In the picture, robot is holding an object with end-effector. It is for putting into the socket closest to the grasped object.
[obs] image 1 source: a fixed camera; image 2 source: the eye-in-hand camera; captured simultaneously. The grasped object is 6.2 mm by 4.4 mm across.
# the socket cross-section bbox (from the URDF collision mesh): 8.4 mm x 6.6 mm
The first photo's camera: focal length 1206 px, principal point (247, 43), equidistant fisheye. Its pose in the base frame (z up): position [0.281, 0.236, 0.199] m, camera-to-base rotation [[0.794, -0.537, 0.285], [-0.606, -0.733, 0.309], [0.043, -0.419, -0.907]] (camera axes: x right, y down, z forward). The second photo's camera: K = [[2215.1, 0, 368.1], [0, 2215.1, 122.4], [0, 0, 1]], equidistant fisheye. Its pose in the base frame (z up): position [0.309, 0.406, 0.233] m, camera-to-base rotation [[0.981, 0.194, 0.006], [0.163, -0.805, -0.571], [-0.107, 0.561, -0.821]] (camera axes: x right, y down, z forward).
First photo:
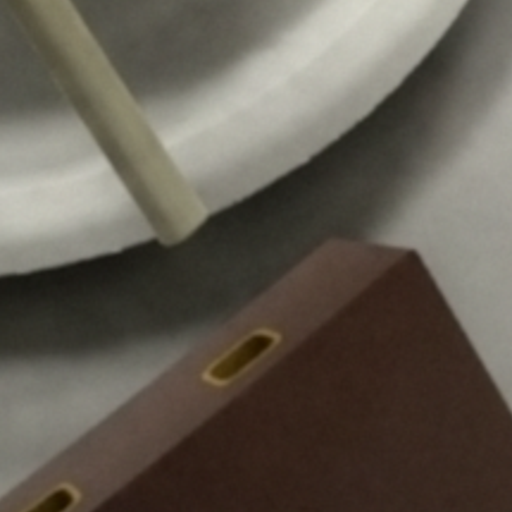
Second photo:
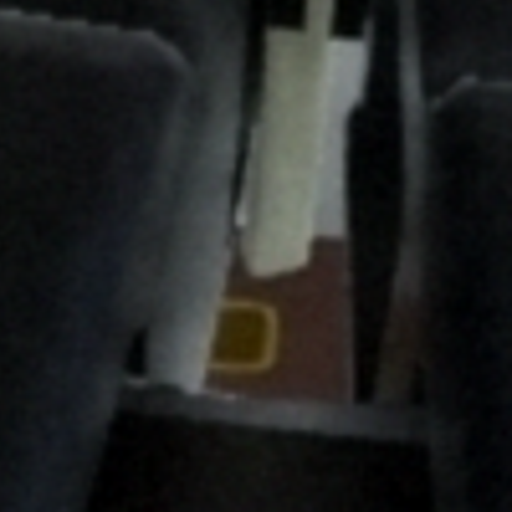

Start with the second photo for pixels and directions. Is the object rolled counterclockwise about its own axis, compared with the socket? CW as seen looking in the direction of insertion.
yes
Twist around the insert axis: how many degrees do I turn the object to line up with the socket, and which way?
20°, clockwise
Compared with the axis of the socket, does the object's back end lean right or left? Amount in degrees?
1 degree left
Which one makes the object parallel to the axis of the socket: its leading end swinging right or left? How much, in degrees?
1 degree left
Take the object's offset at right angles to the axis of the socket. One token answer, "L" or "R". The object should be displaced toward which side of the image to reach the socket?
L
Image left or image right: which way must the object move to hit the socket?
Image left
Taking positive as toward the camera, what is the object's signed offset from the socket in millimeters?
-3 mm
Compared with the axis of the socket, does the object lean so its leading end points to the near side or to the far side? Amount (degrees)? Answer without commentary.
1 degree to the near side
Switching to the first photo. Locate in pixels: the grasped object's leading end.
(186, 230)
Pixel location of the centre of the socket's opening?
(241, 356)
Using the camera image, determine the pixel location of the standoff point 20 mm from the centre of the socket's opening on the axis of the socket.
(152, 221)
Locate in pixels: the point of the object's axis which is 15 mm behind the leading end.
(118, 126)
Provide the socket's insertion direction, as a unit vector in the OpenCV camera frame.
[0.51, 0.84, 0.16]
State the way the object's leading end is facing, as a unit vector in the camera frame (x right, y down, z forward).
[0.52, 0.84, 0.16]
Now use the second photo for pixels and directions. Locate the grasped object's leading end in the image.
(274, 253)
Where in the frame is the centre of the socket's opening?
(229, 334)
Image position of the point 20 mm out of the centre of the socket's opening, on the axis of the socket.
(236, 262)
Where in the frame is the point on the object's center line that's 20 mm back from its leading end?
(283, 167)
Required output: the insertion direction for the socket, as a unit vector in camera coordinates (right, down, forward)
[-0.09, 0.44, 0.89]
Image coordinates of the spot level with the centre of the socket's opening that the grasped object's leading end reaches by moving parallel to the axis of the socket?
(266, 310)
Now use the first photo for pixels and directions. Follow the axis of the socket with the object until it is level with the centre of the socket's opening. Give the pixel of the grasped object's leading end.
(253, 334)
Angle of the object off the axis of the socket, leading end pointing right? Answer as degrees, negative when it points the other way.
+1
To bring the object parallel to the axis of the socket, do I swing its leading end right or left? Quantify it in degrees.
1 degree left
